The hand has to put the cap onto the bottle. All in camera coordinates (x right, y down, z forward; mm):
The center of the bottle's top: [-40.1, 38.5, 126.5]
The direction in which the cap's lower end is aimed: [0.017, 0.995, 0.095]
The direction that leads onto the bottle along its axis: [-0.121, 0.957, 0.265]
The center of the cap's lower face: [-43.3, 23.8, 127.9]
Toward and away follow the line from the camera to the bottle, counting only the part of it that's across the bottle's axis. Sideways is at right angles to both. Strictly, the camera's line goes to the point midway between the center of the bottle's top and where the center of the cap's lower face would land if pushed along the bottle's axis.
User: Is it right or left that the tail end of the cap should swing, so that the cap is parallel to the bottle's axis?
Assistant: Right
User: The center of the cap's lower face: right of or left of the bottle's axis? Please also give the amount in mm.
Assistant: 3.1 mm left
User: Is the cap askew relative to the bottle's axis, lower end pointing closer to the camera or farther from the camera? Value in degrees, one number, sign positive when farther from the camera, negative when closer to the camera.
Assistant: -12
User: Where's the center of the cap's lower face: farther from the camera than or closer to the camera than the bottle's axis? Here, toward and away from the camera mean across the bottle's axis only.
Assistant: Farther
